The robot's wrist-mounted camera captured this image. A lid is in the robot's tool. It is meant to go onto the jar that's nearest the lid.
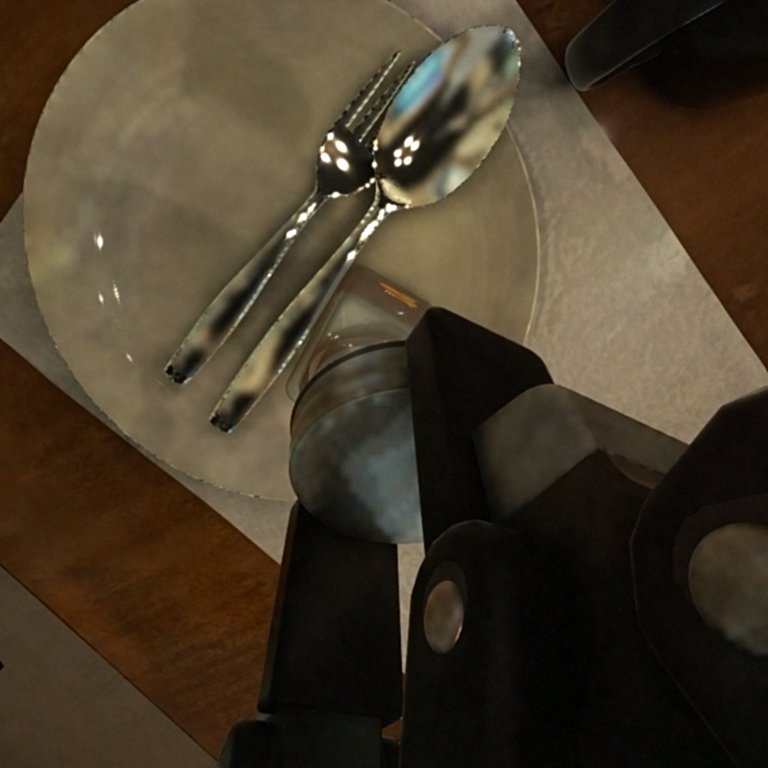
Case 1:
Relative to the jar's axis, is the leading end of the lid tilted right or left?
left

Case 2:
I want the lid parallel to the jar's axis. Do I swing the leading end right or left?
right

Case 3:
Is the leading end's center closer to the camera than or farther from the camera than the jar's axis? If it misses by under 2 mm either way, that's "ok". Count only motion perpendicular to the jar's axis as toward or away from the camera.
closer

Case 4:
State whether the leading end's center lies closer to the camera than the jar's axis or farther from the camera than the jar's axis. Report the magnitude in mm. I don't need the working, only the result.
closer, 9.3 mm

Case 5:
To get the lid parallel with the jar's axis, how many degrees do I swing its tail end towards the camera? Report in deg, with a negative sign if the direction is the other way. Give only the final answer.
19

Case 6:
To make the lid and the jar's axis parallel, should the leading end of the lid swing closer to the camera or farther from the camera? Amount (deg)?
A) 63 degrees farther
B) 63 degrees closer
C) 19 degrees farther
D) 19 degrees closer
C

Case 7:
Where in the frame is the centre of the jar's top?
(366, 402)

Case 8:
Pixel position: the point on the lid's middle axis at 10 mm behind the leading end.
(409, 473)

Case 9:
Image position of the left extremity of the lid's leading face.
(291, 431)

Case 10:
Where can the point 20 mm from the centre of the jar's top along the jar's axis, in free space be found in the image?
(361, 435)

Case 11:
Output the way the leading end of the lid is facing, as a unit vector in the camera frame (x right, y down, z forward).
[-0.03, -0.63, 0.78]

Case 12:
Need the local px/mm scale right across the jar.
3.6

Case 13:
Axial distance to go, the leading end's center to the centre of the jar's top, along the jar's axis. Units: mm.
35.9 mm

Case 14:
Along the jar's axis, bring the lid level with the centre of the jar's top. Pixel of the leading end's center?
(401, 372)
